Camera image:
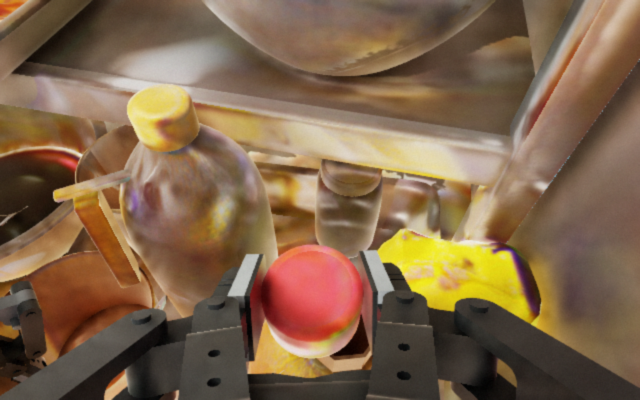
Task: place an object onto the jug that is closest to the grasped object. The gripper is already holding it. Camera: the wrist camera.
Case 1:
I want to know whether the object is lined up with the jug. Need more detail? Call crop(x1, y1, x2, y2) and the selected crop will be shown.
crop(200, 170, 430, 400)
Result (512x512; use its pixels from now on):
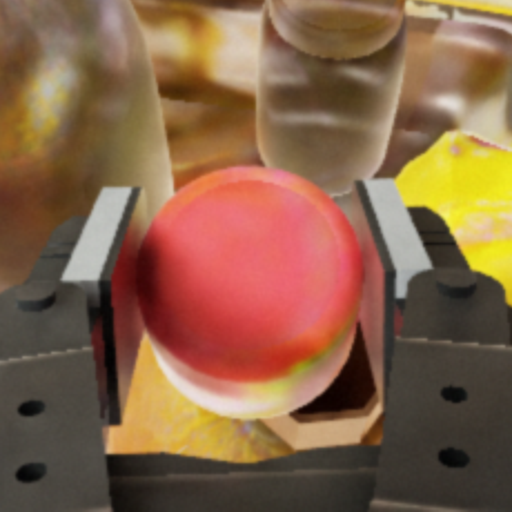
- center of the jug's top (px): (322, 338)
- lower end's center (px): (252, 314)
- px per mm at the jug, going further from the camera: 5.5
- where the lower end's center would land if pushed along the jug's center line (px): (252, 327)

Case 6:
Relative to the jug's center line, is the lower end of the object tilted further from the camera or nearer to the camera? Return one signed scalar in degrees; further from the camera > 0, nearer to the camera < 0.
0.7

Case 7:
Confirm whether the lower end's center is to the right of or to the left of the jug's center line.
left

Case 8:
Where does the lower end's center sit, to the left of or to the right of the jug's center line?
left

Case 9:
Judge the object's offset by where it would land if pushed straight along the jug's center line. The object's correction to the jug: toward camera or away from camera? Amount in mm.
Toward camera, 1 mm.

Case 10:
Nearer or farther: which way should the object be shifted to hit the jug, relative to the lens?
Nearer
